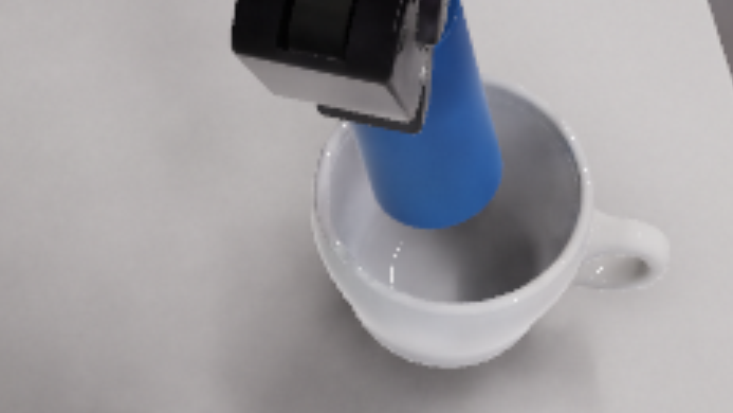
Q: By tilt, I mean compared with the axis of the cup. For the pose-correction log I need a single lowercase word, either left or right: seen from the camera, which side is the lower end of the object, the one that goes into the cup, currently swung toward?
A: right

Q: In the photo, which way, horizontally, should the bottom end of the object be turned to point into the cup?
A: Left

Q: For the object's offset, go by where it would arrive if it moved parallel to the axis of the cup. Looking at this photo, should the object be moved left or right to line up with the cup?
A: It should be moved right.
